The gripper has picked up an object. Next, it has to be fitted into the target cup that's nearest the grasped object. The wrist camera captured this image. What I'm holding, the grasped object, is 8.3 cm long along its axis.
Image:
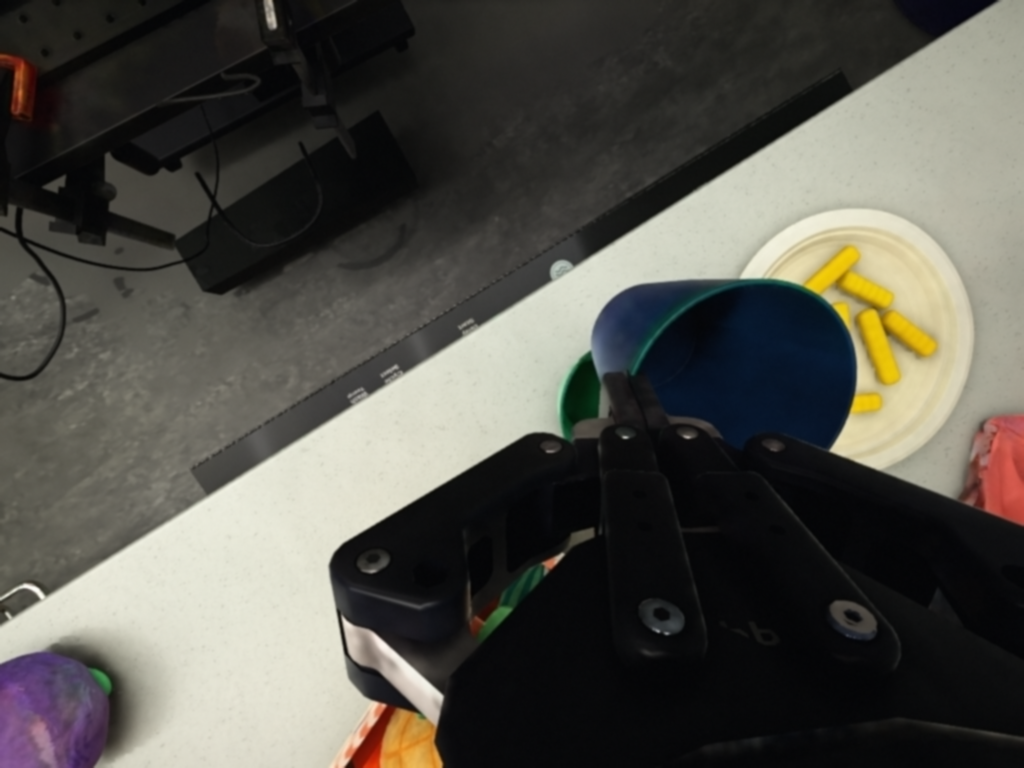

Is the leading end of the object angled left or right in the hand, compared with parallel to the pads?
left
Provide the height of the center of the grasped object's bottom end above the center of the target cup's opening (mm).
22.9 mm
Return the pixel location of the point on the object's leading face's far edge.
[694, 347]
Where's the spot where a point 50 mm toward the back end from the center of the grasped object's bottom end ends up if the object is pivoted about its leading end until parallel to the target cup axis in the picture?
[689, 337]
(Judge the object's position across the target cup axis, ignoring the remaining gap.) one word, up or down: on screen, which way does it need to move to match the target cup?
down
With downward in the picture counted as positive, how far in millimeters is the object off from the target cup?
-35.5 mm
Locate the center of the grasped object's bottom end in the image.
[644, 338]
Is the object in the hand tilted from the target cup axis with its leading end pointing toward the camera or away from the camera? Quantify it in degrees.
toward, 6°
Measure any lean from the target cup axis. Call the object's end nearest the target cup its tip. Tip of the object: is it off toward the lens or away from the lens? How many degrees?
Toward the lens, 6°
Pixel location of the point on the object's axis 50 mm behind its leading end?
[694, 372]
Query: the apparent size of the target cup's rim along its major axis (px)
148 px
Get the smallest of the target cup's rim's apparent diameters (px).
142 px
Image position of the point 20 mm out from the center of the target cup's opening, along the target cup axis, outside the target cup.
[649, 416]
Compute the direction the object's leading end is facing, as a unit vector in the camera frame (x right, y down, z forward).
[-0.14, -0.33, 0.93]
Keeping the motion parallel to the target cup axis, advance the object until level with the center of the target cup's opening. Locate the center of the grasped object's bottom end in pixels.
[628, 339]
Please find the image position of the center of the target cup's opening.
[635, 411]
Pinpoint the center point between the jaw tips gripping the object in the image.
[622, 399]
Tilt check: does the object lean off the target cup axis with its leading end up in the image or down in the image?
up
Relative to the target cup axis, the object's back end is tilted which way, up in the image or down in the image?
down
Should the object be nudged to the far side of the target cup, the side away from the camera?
Yes
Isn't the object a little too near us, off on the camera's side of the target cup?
Yes
